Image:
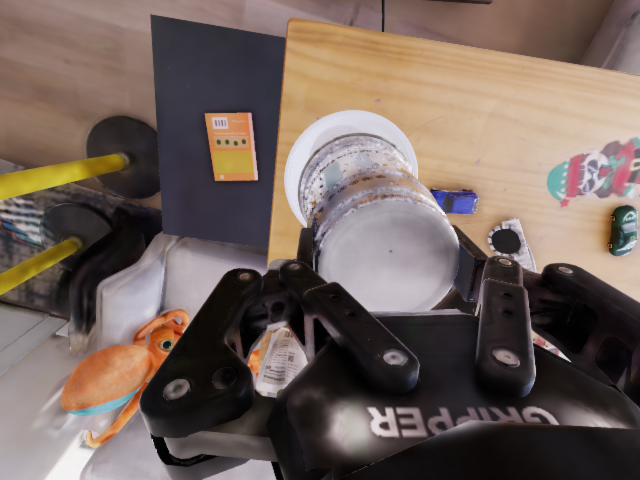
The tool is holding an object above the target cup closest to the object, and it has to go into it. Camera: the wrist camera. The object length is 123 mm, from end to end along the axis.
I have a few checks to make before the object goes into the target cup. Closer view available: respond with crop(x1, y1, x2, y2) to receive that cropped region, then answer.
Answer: crop(240, 100, 480, 340)
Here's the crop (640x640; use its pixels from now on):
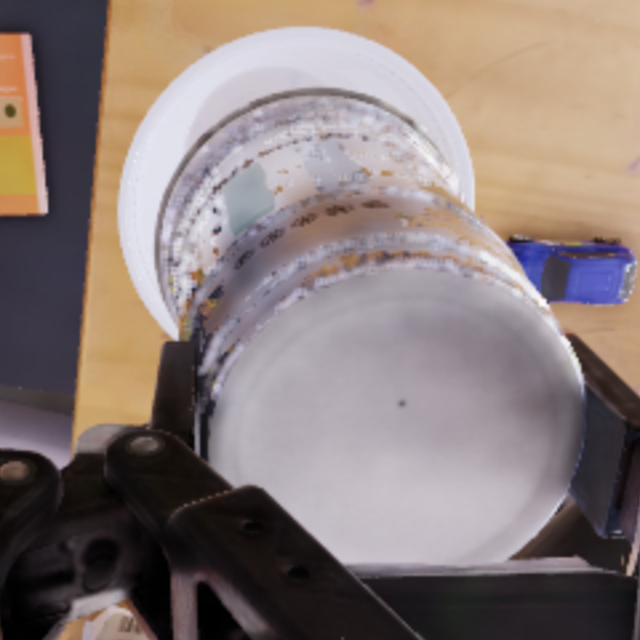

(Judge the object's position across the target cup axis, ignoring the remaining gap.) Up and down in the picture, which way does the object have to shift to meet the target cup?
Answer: Up

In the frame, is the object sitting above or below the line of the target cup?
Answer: Below

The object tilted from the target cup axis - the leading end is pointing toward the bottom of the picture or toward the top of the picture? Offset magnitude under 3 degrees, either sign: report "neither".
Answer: neither

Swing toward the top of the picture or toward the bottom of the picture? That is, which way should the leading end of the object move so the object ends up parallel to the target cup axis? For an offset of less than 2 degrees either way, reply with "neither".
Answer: neither

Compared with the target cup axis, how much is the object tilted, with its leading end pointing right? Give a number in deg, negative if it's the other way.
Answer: -1

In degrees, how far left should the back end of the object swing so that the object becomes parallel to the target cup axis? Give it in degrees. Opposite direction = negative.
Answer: 1
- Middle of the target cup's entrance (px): [296, 220]
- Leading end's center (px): [310, 251]
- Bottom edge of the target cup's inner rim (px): [289, 376]
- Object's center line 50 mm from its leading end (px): [332, 305]
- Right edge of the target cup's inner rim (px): [465, 220]
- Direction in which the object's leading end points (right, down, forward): [0.00, -0.41, 0.91]
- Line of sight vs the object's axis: 17 degrees

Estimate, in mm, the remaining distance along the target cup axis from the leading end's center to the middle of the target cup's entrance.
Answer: Can't tell exactly when looking along the axis: about 2 to 31 mm. A side view would settle it.
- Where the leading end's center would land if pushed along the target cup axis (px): [303, 236]
